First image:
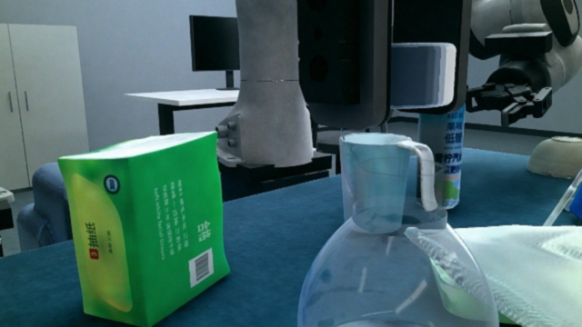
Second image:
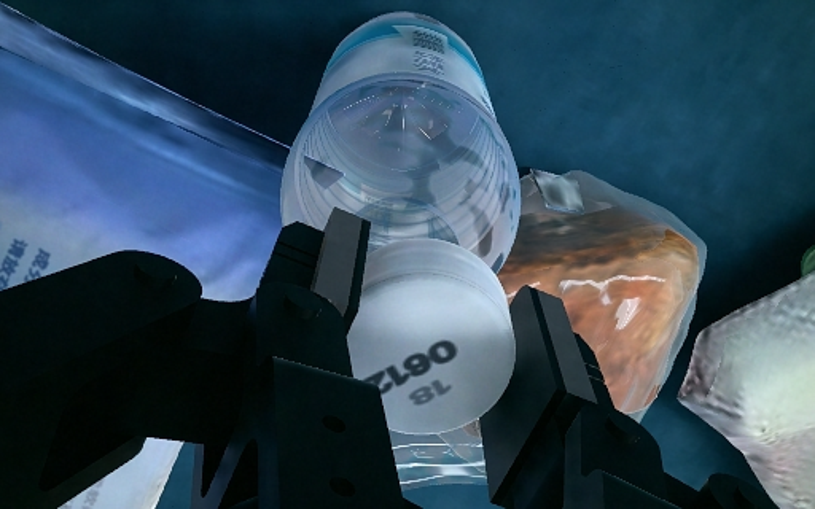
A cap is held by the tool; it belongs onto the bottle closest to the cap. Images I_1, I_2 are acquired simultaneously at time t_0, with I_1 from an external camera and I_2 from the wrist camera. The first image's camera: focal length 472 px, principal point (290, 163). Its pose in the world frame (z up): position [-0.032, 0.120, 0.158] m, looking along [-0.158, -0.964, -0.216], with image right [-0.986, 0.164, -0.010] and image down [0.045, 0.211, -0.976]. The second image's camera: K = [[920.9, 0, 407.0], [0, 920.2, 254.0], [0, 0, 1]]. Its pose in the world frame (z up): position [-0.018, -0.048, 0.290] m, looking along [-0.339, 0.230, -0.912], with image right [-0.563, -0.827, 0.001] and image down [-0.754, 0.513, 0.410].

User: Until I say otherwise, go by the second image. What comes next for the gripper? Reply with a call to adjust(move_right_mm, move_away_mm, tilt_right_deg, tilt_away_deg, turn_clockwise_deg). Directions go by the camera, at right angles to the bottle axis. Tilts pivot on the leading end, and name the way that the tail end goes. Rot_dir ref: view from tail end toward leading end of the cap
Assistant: adjust(-4.2, 3.1, 0, 0, 0)
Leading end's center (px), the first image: (395, 103)
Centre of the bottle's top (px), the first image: (400, 165)
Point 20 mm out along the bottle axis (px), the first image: (403, 93)
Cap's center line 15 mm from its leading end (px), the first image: (397, 48)
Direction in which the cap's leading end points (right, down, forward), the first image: [0.01, 0.98, 0.22]
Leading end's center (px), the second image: (421, 314)
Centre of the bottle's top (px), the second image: (398, 287)
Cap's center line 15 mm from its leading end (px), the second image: (421, 357)
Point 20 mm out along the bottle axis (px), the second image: (397, 338)
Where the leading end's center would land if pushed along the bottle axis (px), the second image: (419, 273)
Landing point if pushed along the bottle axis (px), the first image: (392, 161)
